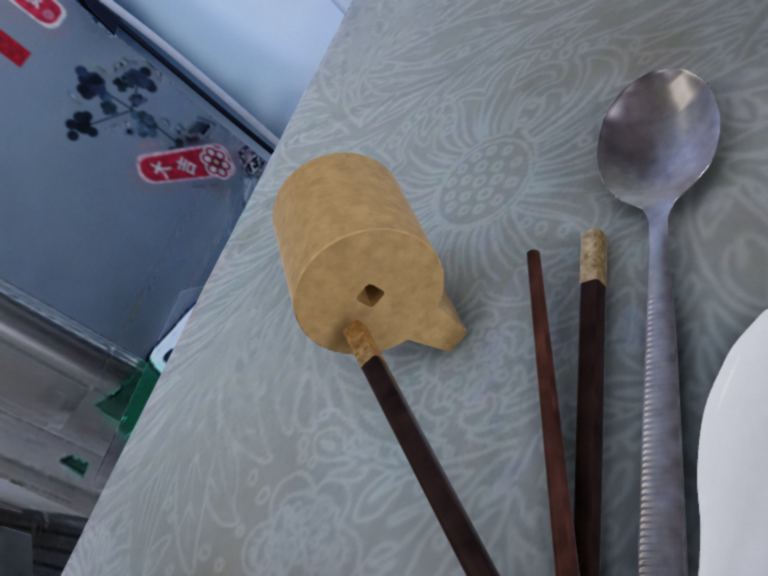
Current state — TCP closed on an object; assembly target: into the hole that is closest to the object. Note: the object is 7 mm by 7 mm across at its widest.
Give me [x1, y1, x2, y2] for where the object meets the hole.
[300, 270, 430, 400]
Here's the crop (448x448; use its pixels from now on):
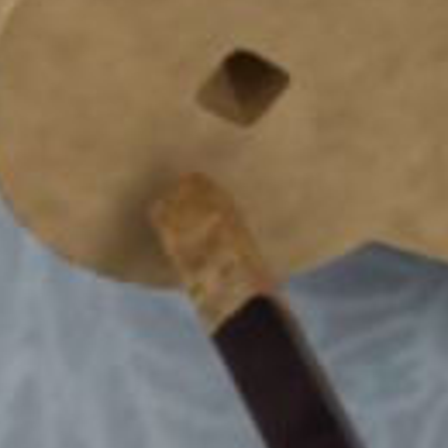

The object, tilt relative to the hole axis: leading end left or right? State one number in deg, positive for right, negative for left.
-5

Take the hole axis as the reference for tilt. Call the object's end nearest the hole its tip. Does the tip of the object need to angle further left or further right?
Further right

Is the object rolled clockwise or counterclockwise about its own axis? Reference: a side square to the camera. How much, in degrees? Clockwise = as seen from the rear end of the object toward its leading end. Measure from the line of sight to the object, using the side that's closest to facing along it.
Counterclockwise, 18°

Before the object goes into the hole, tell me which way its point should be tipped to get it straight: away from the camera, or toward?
Toward

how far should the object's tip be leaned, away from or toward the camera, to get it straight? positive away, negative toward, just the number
-4°

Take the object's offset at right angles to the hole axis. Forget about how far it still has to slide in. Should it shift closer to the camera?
Yes
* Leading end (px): (188, 203)
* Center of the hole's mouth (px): (243, 88)
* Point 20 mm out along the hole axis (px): (291, 214)
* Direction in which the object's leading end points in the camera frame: [-0.31, -0.49, 0.82]
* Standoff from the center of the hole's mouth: 6.5 mm
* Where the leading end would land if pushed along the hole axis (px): (175, 163)
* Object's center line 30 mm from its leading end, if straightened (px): (259, 412)
